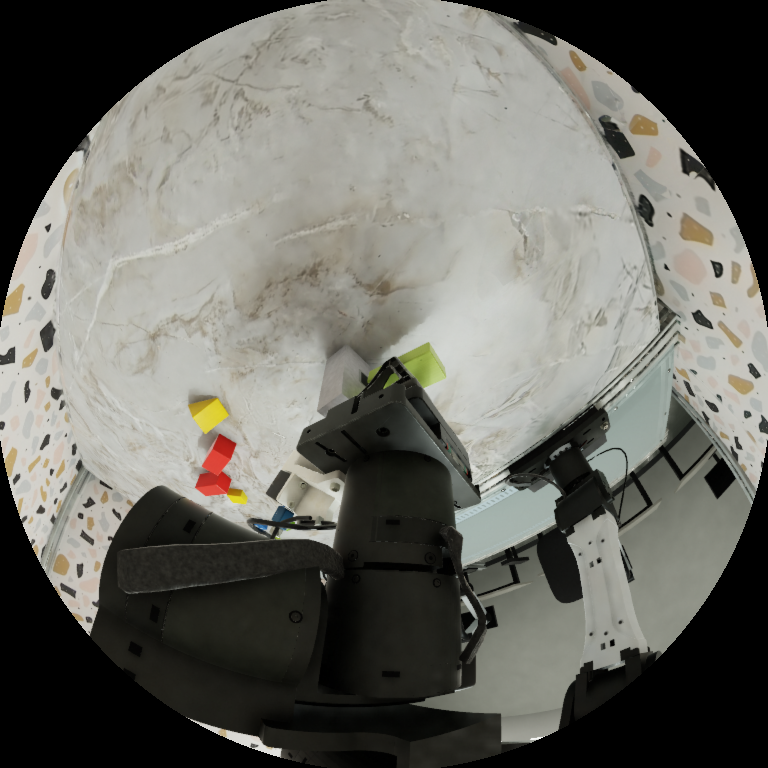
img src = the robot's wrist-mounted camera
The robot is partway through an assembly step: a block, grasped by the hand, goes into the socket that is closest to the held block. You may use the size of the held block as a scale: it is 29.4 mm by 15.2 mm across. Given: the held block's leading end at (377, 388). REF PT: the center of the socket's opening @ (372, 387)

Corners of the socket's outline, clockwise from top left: (361, 371), (382, 391), (383, 402), (361, 382)
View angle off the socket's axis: 68°
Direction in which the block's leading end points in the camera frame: [-0.83, 0.39, 0.40]
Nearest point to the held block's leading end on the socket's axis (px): (376, 384)
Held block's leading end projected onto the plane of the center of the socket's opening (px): (373, 391)
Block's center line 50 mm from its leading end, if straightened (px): (425, 355)
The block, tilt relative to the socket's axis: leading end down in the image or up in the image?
Up
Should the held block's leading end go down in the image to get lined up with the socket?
No
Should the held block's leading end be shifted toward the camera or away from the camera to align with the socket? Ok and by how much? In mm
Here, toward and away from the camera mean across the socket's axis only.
Can't tell exactly from this view: somewhere between 3.0 mm toward and 8.0 mm away. I'd look again from closer, or from another side.
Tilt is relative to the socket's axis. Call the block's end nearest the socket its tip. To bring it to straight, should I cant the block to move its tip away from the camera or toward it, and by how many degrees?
Tip toward the camera, 5°
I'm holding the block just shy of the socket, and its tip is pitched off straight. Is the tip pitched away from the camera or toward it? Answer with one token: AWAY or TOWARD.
AWAY
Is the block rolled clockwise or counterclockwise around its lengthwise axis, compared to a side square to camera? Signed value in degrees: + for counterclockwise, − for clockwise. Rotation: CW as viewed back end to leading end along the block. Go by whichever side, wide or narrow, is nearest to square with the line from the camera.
+31
